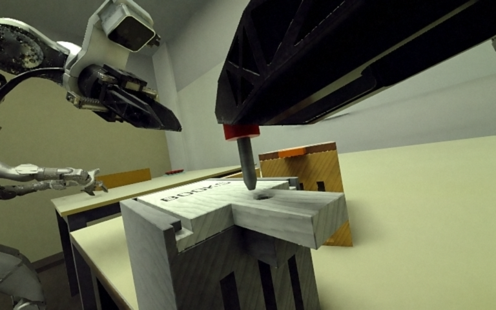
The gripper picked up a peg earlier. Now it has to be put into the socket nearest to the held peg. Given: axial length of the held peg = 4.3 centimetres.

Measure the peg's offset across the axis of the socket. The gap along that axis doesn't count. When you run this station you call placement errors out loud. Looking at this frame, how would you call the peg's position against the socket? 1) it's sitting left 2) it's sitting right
1
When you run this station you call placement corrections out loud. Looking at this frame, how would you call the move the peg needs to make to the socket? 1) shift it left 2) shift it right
2
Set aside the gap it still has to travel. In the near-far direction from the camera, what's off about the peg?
It's too far from the camera.
